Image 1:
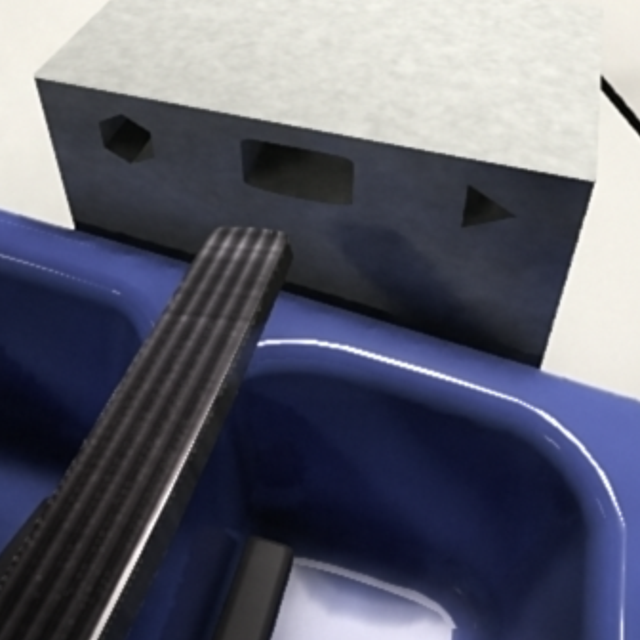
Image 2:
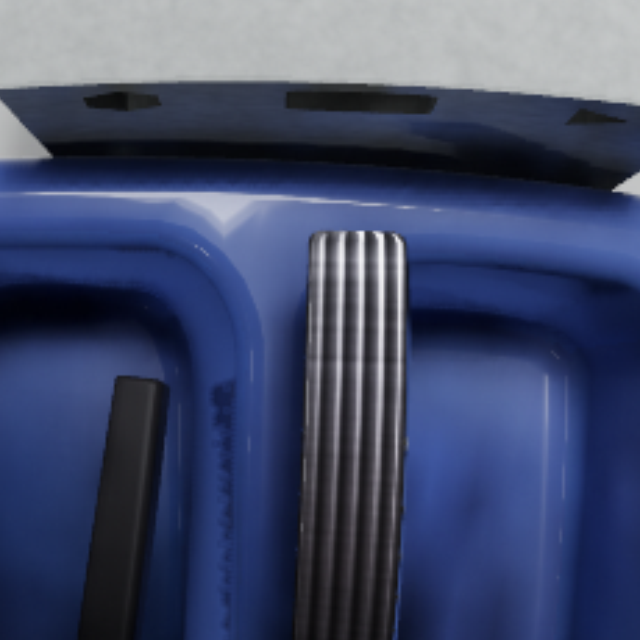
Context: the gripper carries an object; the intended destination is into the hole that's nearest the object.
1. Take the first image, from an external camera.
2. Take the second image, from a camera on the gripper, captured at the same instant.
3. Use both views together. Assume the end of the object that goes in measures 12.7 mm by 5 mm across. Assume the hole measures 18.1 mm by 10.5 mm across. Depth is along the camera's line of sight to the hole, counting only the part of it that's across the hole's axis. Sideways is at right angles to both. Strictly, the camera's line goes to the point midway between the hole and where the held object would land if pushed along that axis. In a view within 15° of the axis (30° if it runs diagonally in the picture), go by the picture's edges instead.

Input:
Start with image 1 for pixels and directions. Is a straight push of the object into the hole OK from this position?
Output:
Not yet. Roll the object 11.5° clockwise, as seen from its tail end. Then push it straight in.
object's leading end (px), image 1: [255, 239]
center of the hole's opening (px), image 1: [296, 173]
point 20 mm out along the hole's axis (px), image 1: [251, 266]
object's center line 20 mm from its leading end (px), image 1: [193, 356]
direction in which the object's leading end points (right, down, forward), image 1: [0.28, -0.61, 0.74]
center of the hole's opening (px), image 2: [360, 102]
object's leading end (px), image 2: [359, 232]
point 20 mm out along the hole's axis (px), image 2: [363, 260]
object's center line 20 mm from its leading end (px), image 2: [355, 397]
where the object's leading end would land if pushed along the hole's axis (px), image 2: [356, 98]
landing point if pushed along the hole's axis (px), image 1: [293, 163]
